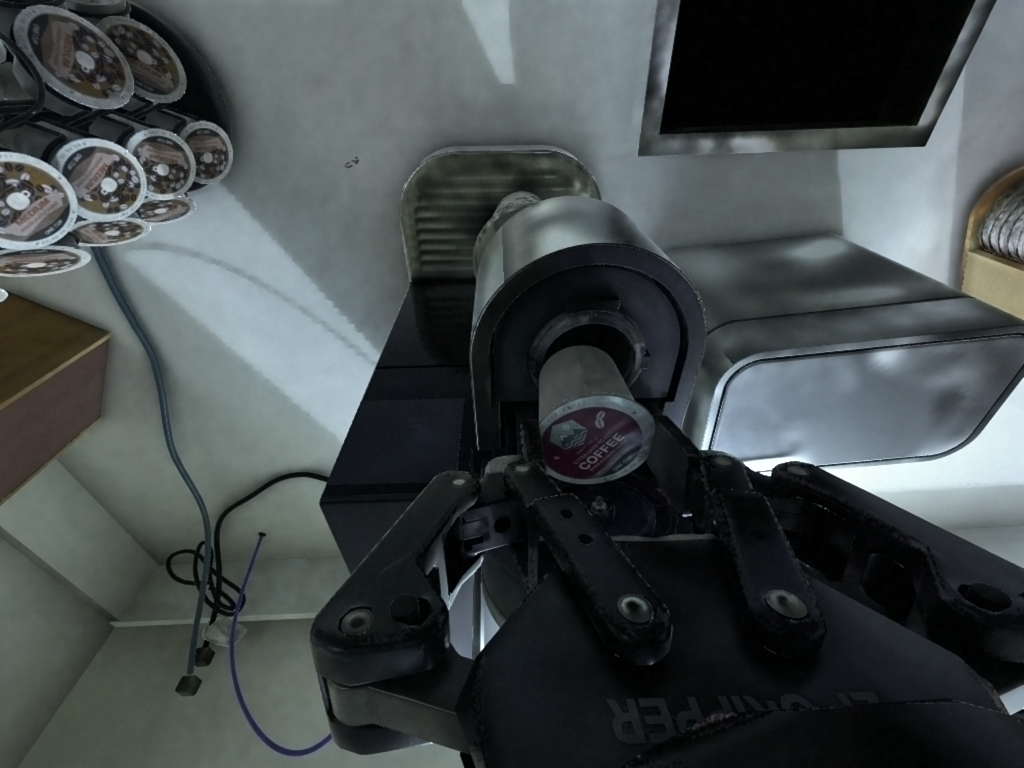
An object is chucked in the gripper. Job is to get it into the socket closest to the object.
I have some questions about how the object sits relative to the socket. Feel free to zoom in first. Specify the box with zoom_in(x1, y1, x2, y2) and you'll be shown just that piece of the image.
zoom_in(500, 280, 690, 470)
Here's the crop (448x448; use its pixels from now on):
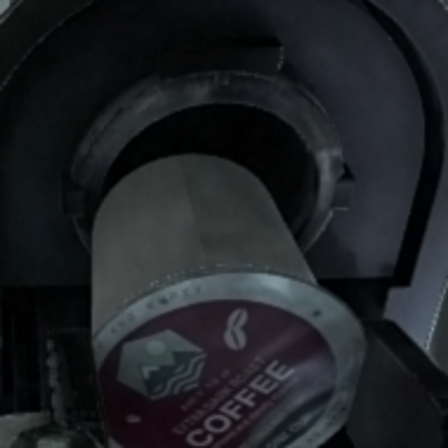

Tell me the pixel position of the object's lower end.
[183, 229]

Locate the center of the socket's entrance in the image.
[209, 200]

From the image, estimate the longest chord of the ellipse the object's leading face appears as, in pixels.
184 px

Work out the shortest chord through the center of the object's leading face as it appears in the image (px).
143 px

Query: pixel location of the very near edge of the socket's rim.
[182, 109]

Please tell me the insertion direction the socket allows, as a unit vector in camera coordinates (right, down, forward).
[-0.03, -0.59, 0.81]

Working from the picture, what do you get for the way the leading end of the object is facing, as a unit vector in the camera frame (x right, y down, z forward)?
[-0.02, -0.61, 0.79]

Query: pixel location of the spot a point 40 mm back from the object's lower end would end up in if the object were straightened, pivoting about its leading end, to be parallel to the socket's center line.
[219, 363]

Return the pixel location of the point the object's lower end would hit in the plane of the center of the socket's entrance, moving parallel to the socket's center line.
[177, 208]

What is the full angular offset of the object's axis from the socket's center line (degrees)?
1°
